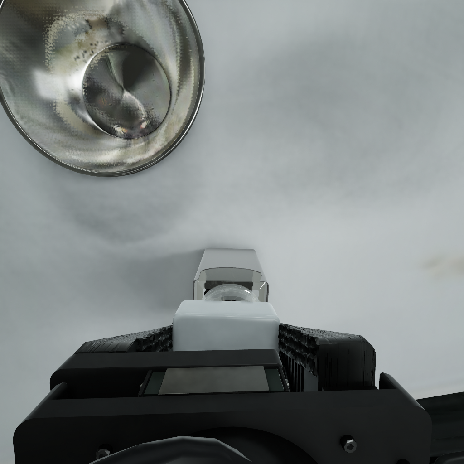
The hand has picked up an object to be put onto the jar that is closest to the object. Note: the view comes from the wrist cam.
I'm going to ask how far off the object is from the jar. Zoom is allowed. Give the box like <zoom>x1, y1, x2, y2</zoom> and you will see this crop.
<zoom>160, 270, 310, 420</zoom>
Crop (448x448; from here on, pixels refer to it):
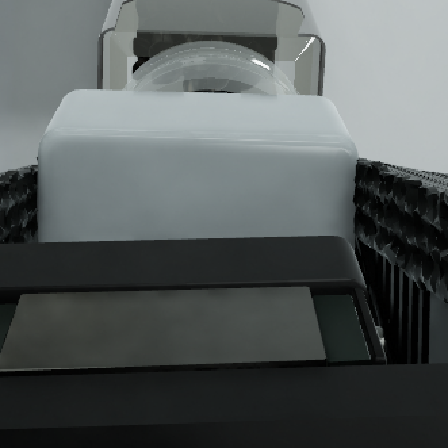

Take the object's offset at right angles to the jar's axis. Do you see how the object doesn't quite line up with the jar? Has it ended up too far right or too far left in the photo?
It's ended up too far left.

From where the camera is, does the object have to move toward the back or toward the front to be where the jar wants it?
front

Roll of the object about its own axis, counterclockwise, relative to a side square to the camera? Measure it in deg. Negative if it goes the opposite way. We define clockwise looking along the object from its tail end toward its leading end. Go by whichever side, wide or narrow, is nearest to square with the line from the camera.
-1

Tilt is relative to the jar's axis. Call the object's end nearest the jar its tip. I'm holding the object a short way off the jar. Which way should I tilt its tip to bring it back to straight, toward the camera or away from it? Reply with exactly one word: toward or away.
toward

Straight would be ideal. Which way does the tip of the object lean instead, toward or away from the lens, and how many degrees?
Away from the lens, 8°

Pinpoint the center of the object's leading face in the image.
(195,227)

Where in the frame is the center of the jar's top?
(208,180)

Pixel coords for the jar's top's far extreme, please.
(207,278)

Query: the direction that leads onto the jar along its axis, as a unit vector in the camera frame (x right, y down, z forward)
[-0.01, -0.18, 0.98]

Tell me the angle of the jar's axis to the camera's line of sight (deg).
31

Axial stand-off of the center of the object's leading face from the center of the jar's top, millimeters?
17.3 mm

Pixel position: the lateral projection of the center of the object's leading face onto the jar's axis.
(209,224)

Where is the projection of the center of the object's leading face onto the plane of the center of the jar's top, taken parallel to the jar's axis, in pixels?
(196,183)

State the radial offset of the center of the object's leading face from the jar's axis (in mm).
3.0
